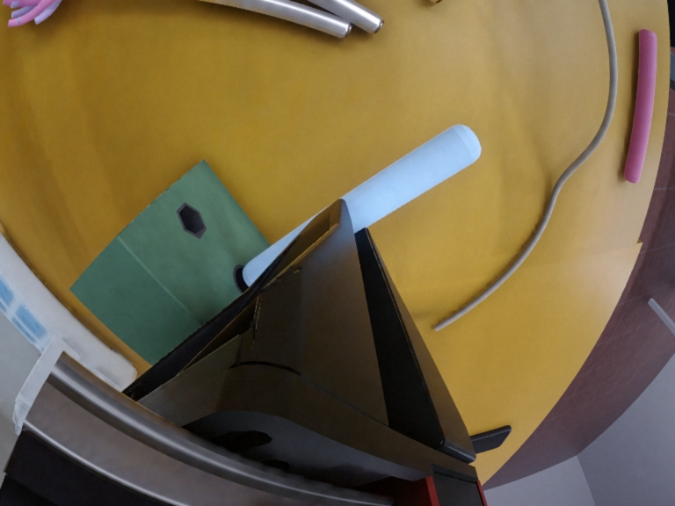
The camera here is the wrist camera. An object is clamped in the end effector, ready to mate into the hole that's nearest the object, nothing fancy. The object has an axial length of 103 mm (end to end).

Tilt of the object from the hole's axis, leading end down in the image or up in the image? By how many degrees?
down, 4°
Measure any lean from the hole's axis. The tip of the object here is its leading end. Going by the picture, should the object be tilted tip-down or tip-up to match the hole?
tip-up
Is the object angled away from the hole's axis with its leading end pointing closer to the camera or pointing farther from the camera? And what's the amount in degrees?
farther, 9°
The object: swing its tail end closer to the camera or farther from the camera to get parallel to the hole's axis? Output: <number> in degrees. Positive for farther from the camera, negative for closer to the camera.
9
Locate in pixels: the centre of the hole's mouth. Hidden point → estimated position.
[246, 282]
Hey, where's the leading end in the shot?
[252, 278]
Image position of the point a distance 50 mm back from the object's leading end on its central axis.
[344, 218]
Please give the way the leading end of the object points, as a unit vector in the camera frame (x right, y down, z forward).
[-0.78, 0.47, 0.41]
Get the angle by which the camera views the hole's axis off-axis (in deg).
58°
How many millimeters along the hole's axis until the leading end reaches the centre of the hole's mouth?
2.4 mm
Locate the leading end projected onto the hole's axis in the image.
[250, 280]
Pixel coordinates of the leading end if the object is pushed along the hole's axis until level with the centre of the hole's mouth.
[248, 280]
